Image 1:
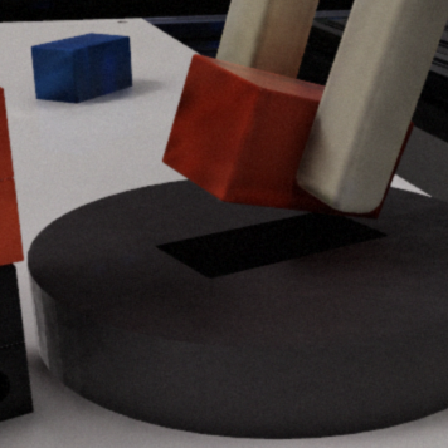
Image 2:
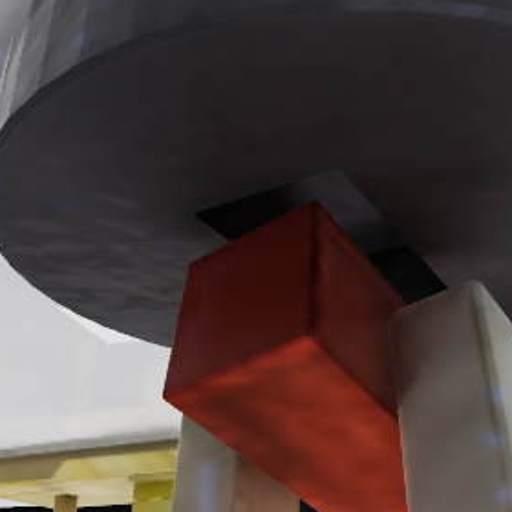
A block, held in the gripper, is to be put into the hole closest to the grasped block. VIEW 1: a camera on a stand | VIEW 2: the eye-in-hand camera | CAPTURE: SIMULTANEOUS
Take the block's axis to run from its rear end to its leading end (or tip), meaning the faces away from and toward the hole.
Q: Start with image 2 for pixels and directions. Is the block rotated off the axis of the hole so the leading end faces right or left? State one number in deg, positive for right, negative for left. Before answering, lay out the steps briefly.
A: Leading end at [341, 327]
20 mm back along its center line: [341, 414]
If it were straight, that would be at [344, 429]
The difference has a component of 2.0 px left
At about 5.59 px/mm, that's 2.0 / 5.59 = 0.4 mm
Its rear end leans asin(0.4 / 20) = 1° that way, so its leading end points right
Answer: 1
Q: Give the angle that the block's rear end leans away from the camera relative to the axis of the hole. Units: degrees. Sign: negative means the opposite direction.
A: -18
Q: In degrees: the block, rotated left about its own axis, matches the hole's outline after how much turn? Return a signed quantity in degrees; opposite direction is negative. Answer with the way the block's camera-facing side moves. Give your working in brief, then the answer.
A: Across its leading end, its midline runs from [282, 350] to [406, 301]
Matched to the hole, that would run from [279, 347] to [409, 305]
So it's rolled about 5° left
Answer: -5
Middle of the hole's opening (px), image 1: [274, 240]
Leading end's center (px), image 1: [274, 192]
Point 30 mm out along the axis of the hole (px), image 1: [275, 135]
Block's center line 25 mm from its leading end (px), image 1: [304, 104]
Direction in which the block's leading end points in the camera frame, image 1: [-0.32, 0.87, 0.38]
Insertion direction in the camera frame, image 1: [-0.01, 0.88, 0.47]
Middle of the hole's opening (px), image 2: [341, 262]
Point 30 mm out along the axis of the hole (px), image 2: [345, 407]
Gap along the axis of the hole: 14.1 mm
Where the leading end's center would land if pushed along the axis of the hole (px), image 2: [340, 262]
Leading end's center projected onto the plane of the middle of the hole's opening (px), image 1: [273, 240]
